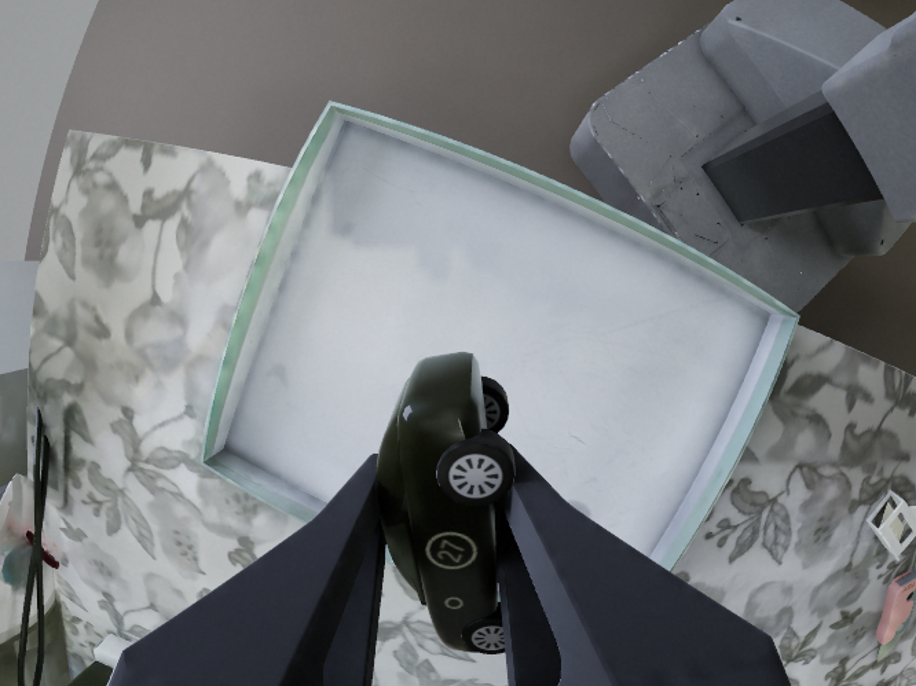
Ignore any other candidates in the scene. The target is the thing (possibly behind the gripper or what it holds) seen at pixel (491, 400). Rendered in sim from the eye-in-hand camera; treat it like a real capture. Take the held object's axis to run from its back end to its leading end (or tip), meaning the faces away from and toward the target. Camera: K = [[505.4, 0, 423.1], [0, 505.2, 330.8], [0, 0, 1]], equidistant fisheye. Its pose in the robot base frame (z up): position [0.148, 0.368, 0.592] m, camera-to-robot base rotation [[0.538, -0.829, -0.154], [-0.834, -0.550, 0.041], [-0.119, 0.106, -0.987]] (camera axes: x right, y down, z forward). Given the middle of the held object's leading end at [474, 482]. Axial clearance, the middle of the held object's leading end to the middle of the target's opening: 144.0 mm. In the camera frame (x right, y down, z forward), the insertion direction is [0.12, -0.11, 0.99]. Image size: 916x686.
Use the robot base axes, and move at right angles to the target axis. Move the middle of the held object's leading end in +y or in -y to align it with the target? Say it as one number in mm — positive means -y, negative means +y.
13.2
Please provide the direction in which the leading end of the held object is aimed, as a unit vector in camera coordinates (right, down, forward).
[0.11, -0.29, 0.95]
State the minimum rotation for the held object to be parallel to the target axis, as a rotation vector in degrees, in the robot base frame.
[-6, 9, 0]
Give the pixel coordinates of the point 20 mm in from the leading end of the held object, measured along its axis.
[472, 533]
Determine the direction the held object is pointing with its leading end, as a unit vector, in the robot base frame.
[0.15, 0.11, -0.98]
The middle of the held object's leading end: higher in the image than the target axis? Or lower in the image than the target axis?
higher
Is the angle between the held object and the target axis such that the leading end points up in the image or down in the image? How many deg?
11° up
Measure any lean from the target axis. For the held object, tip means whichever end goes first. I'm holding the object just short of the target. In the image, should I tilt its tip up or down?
Down
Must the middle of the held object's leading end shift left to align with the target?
no
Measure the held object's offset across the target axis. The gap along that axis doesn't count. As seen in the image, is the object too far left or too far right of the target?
Too far left
